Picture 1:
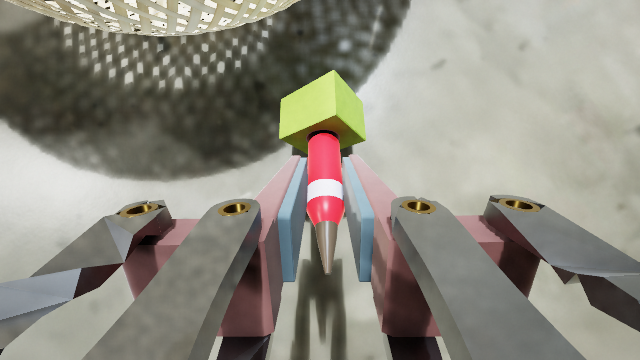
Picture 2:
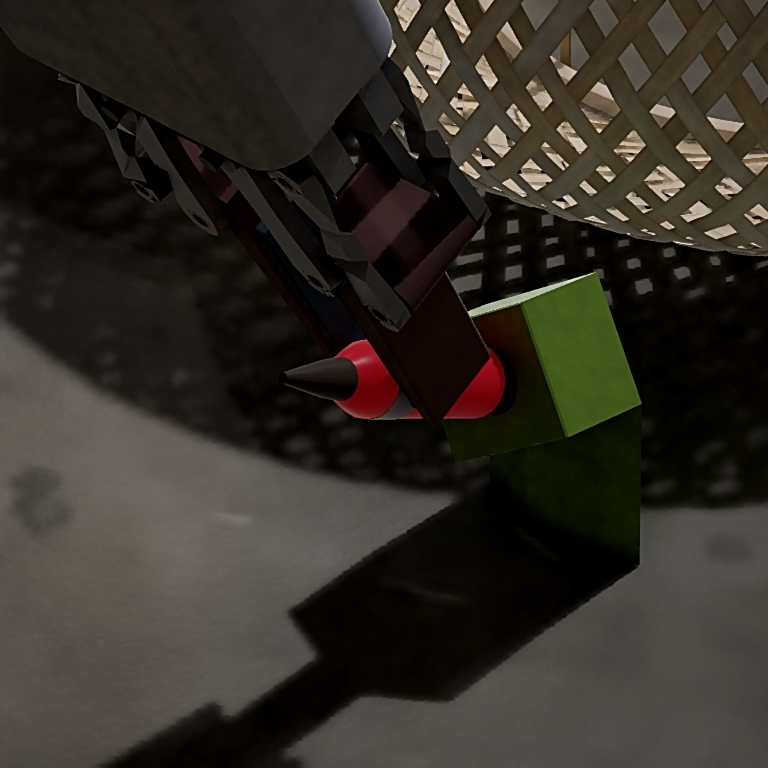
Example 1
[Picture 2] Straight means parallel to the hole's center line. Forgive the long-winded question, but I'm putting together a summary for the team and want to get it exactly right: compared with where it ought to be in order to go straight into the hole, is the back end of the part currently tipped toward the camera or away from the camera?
Toward
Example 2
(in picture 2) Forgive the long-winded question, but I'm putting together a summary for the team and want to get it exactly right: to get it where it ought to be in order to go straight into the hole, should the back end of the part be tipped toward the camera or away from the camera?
Away
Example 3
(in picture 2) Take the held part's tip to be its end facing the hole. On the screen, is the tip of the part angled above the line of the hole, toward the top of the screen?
No
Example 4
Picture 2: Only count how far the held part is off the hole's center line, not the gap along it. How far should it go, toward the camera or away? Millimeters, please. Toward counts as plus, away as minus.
-1 mm
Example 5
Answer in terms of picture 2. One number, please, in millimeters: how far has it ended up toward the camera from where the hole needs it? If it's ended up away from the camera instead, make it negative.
+1 mm
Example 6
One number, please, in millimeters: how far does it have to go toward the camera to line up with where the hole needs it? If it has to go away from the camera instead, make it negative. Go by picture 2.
-1 mm
